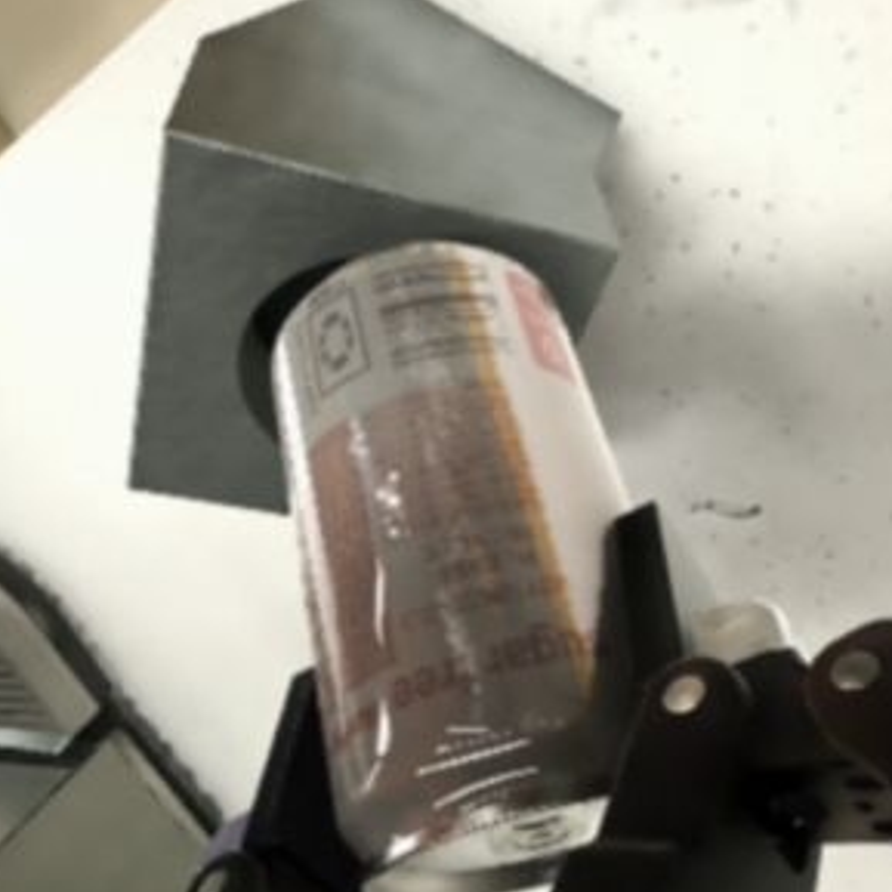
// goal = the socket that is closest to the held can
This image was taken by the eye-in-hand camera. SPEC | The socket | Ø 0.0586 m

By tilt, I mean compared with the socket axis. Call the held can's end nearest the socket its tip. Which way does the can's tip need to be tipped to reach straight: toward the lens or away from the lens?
Away from the lens, by 14°.
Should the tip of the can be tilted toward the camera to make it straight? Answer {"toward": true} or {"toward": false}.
{"toward": false}
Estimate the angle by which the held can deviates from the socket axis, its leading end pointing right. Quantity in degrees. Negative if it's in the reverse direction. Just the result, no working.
-9
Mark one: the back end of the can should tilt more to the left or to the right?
left
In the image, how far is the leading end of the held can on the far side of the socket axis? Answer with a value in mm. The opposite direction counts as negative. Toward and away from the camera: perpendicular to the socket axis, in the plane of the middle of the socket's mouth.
-17.5
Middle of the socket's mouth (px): [373, 376]
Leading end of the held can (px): [410, 327]
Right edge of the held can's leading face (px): [523, 313]
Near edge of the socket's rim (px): [369, 256]
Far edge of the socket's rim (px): [376, 476]
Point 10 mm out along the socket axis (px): [373, 404]
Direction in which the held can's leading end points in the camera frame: [-0.22, -0.82, 0.52]
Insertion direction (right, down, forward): [-0.07, -0.68, 0.73]
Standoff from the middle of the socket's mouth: 7.5 mm
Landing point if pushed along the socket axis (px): [410, 307]
